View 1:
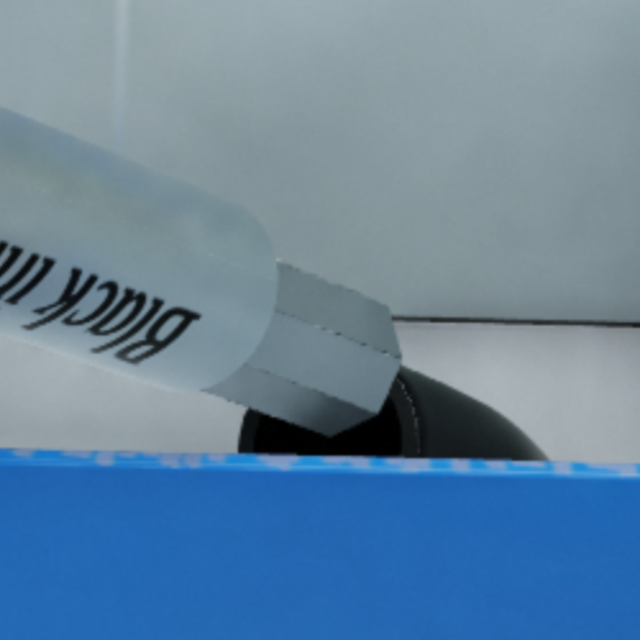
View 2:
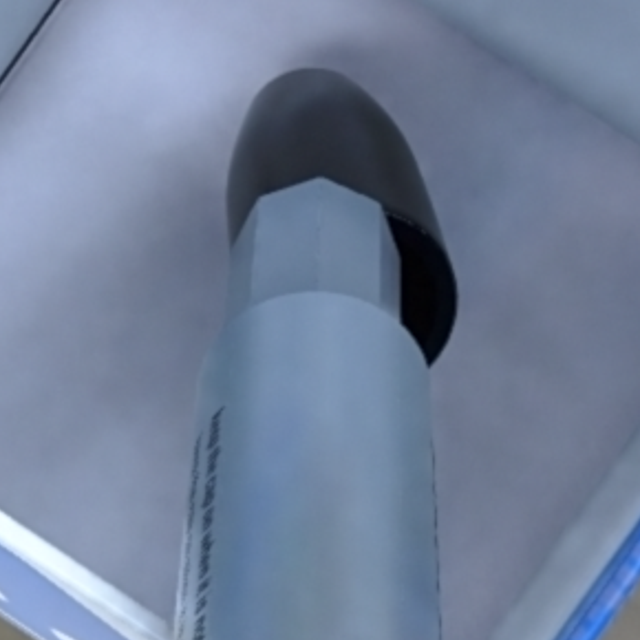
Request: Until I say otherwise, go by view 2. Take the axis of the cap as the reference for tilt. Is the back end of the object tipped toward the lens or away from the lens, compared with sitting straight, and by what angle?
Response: Away from the lens, 2°
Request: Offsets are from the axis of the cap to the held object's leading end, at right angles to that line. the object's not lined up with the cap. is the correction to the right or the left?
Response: to the right
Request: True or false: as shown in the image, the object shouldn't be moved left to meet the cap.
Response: True
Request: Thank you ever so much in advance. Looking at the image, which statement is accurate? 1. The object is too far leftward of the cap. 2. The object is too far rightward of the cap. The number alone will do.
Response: 1
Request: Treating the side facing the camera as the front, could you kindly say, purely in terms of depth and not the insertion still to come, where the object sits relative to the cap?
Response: In front of it
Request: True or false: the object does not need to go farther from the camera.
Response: False
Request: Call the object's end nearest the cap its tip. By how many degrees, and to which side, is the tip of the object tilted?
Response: 6° to the right
